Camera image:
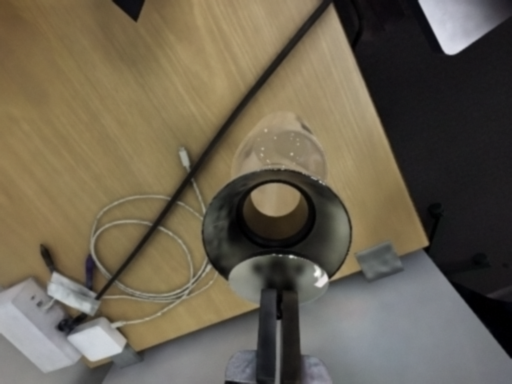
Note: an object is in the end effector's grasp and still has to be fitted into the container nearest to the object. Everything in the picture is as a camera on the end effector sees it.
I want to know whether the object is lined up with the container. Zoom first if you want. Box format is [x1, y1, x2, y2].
[160, 90, 420, 350]
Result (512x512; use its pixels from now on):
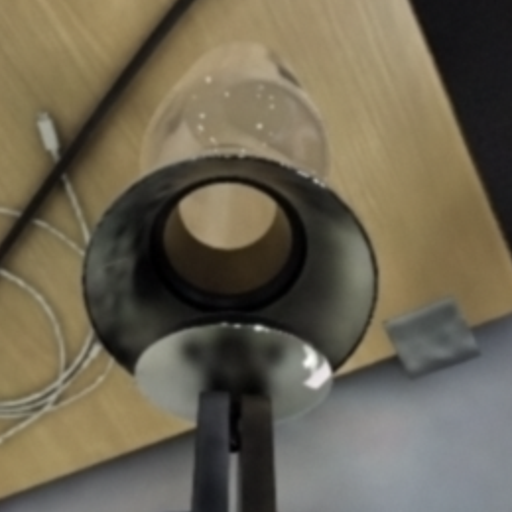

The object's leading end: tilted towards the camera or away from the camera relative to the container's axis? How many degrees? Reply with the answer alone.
19 degrees towards

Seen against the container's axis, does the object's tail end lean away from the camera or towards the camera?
away

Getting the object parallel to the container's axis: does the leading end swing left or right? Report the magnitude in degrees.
1 degree right

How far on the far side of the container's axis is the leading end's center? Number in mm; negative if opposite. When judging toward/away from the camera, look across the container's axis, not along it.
13.4

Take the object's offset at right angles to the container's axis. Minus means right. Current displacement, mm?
-1.3 mm

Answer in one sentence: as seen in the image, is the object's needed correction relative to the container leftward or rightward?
Its needed correction is leftward.
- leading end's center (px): (232,357)
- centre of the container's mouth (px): (228,294)
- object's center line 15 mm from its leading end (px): (232,410)
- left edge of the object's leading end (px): (150,355)
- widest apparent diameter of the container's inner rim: 284 px
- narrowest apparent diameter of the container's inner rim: 242 px
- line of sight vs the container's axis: 33 degrees
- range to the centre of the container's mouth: 15.3 cm
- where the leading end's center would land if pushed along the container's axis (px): (232,334)
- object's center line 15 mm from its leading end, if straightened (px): (231,397)
